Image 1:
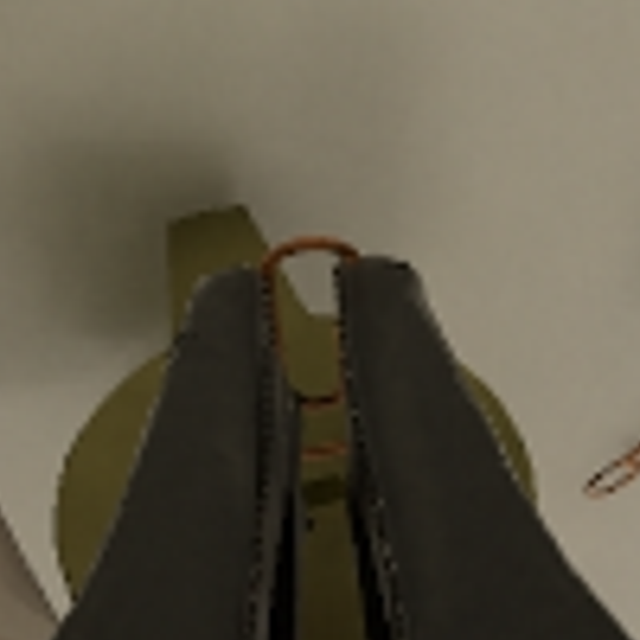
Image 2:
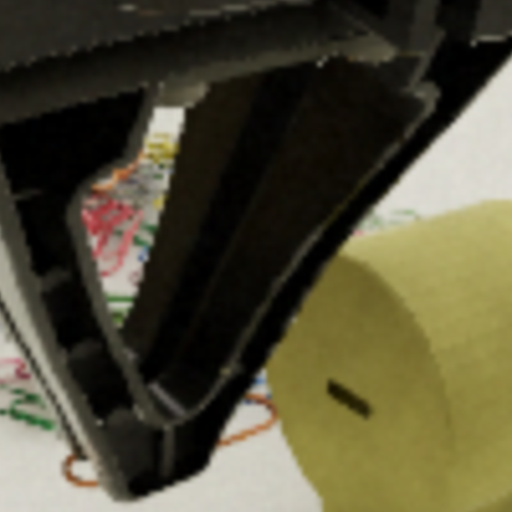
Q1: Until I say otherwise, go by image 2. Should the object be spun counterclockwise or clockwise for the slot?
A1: Counterclockwise
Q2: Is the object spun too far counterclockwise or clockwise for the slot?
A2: Clockwise
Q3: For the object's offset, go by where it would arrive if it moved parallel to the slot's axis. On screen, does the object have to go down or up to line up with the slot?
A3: Down
